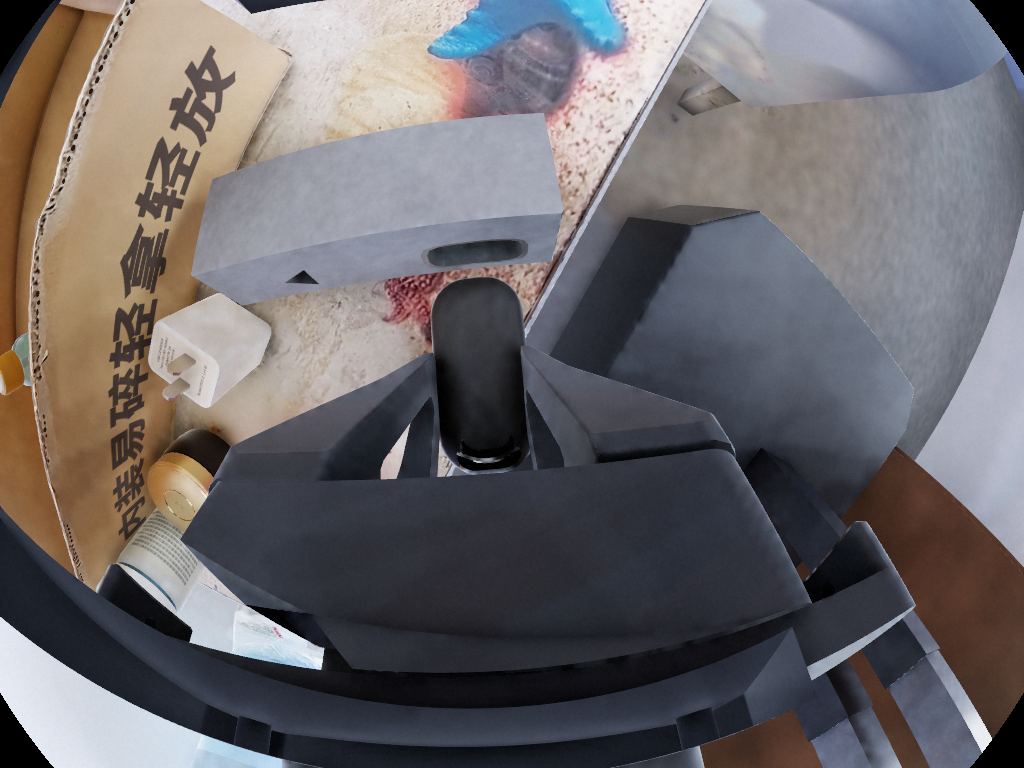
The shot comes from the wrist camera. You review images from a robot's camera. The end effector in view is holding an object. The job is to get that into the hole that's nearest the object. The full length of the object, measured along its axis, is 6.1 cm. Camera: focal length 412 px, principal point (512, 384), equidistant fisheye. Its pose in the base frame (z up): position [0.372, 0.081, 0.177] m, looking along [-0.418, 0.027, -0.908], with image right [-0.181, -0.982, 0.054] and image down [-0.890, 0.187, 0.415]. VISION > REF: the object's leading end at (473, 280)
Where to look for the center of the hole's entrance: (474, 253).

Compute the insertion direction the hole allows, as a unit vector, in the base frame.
[0.83, -0.08, -0.55]
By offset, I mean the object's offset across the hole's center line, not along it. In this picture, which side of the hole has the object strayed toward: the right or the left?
It has strayed toward the left.
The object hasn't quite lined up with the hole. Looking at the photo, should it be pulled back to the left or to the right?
It should be pulled back to the right.
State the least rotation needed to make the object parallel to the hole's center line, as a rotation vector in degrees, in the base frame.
[0, 2, 0]
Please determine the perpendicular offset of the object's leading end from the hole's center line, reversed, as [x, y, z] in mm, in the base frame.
[0.8, -1.2, 1.4]
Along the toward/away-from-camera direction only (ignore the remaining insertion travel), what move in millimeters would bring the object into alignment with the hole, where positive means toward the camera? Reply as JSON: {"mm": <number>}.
{"mm": 1.7}
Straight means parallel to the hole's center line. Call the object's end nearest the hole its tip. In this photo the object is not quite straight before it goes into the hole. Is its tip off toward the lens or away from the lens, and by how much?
Toward the lens, 2°
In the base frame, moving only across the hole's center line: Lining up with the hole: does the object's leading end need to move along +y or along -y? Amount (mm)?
1.2 mm -y
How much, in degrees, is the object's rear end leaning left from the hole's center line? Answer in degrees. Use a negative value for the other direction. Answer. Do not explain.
0
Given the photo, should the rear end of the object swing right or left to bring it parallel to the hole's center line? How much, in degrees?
0°
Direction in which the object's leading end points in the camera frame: [-0.10, -0.99, 0.12]
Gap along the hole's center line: 8.8 mm
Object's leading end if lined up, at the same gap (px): (476, 277)
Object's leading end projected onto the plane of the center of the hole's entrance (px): (471, 255)
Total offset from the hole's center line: 2.0 mm
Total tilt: 2°
